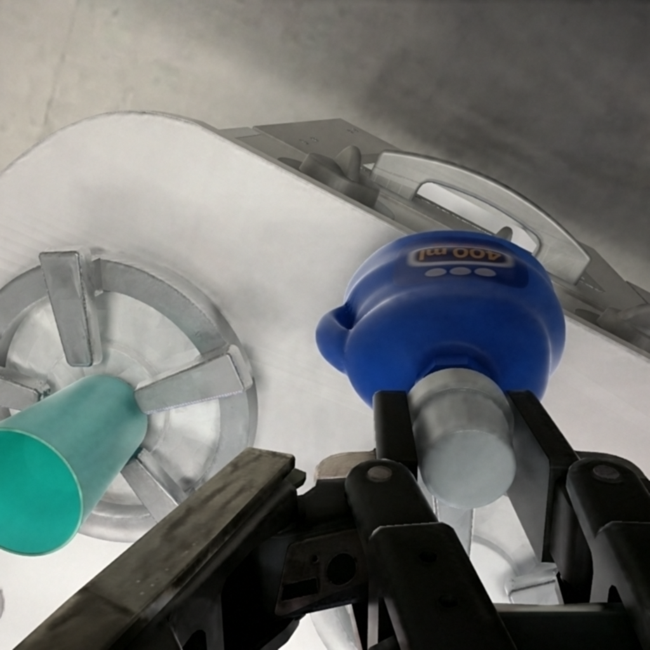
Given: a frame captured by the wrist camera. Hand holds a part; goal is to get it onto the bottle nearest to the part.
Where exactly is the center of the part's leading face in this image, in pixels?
(454, 417)

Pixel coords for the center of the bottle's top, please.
(453, 400)

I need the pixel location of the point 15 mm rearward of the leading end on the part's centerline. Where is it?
(462, 448)

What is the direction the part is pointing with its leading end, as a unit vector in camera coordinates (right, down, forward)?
[0.05, -0.33, 0.94]

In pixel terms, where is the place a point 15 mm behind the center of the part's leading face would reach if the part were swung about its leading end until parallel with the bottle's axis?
(453, 445)

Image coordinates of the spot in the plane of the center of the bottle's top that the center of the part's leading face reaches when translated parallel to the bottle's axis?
(454, 400)

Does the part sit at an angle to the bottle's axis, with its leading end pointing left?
yes

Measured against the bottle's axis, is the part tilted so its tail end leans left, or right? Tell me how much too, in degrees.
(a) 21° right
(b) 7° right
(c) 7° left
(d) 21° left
b

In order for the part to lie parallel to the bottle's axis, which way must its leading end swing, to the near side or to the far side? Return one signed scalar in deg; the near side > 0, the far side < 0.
-3

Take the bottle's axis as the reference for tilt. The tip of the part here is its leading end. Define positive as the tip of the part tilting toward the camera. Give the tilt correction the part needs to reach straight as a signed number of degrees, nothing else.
-3
